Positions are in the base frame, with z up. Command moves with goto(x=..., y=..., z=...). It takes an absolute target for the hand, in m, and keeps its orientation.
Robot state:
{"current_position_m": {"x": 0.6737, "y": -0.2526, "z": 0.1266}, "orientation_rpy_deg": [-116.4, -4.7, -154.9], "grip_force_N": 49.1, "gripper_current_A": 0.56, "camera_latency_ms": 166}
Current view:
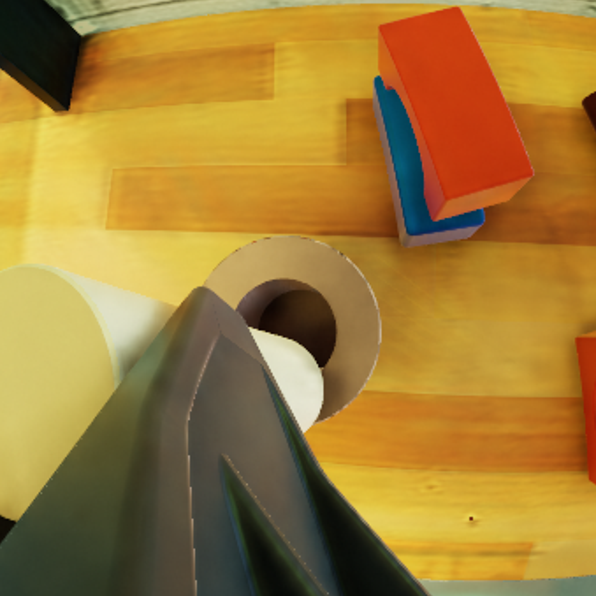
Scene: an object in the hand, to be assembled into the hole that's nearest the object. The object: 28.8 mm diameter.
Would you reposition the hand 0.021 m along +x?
goto(x=0.6947, y=-0.2526, z=0.1266)
